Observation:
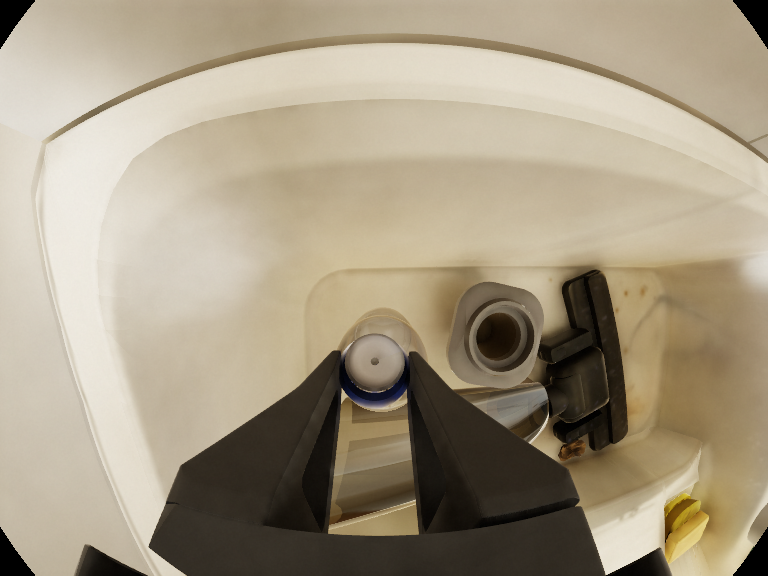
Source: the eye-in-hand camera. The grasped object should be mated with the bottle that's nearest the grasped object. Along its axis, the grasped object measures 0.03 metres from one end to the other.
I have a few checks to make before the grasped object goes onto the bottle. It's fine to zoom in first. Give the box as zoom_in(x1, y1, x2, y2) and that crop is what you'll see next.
zoom_in(270, 270, 460, 460)
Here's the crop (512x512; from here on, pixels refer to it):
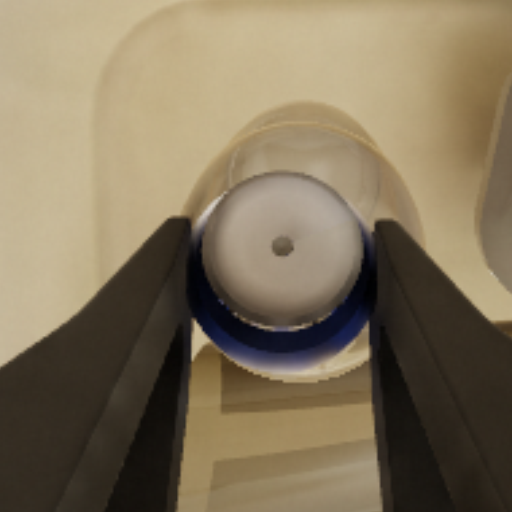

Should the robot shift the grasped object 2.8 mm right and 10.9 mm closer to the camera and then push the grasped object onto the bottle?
Not yet. That move goes the wrong way. Tilt the grasped object's rear end 23° farther from the camera, pivoting on its leading end. Shift the grasped object 2.8 mm right and 10.9 mm farther from the camera. Then push it straight on.

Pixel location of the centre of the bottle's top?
x=296, y=324

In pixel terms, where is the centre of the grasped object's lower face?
x=281, y=285

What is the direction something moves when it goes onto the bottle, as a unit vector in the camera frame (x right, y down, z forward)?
[0.00, 0.02, 1.00]

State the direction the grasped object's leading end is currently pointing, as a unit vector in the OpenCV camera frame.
[-0.03, 0.42, 0.91]

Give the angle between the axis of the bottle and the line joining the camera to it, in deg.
18

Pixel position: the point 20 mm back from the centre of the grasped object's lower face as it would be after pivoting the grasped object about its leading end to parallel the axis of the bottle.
x=276, y=326

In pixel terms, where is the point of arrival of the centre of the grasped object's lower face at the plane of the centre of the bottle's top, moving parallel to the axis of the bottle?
x=284, y=260
